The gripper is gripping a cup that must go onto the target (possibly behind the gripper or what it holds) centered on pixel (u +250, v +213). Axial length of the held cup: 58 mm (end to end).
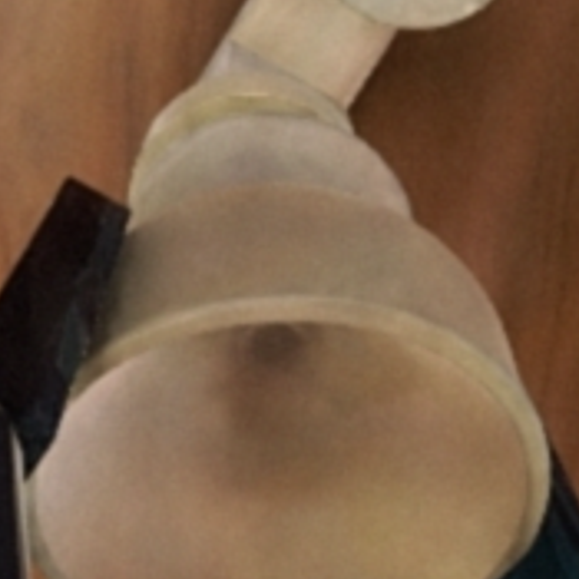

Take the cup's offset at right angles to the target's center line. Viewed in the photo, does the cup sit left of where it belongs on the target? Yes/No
No

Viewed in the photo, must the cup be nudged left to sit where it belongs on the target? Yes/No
Yes

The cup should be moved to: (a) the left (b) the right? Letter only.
a

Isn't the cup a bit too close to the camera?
Yes

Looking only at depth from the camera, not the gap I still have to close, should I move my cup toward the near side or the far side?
Toward the far side.

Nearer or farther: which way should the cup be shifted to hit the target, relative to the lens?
Farther
